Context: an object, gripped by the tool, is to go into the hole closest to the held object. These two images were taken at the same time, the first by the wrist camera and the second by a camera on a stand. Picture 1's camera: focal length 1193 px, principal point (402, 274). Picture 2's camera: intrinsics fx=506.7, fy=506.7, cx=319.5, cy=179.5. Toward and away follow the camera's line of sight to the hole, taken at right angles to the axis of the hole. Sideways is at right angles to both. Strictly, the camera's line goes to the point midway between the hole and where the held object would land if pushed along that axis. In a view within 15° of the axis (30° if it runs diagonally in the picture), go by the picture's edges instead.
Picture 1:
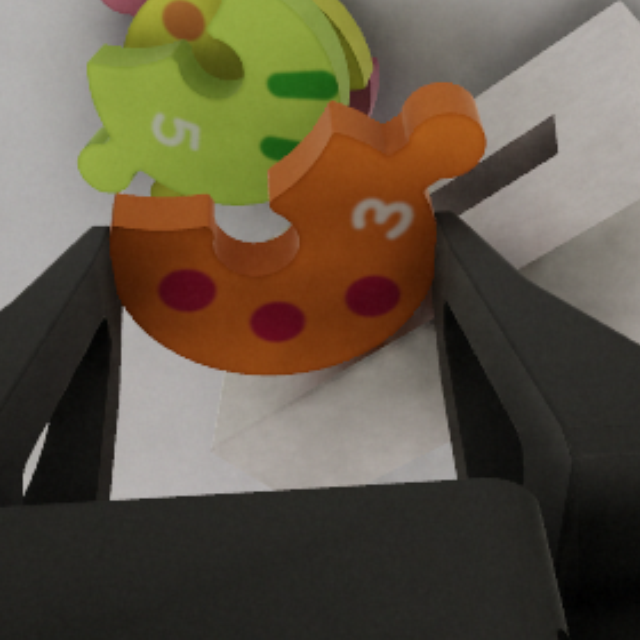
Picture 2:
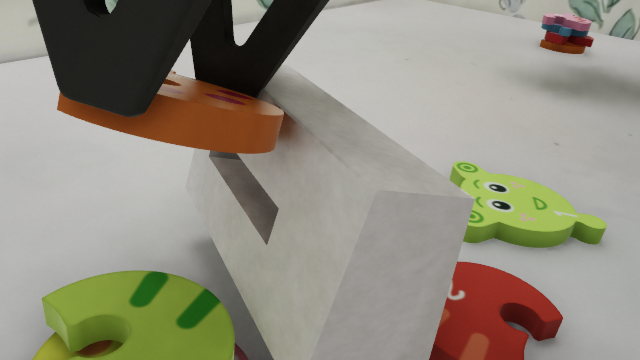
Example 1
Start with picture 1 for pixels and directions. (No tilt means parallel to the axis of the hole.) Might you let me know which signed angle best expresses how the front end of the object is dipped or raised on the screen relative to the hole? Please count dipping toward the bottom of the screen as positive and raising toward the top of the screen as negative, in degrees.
+6°

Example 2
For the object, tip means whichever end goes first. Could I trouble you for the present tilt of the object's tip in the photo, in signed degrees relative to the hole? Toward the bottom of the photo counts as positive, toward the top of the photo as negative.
+6°

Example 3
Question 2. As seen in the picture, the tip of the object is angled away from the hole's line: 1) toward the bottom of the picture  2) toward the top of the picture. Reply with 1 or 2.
1

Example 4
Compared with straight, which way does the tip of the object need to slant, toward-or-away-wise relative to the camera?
Toward the camera

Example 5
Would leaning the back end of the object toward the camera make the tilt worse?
Yes

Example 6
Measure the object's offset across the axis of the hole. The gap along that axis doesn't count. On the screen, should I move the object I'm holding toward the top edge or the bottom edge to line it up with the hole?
top

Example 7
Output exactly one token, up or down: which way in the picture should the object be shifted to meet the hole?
up

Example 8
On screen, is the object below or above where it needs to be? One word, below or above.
below

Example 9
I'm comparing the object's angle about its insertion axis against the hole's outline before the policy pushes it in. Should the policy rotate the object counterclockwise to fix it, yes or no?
No.

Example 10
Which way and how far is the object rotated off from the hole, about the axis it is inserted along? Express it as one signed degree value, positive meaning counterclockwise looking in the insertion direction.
+9°
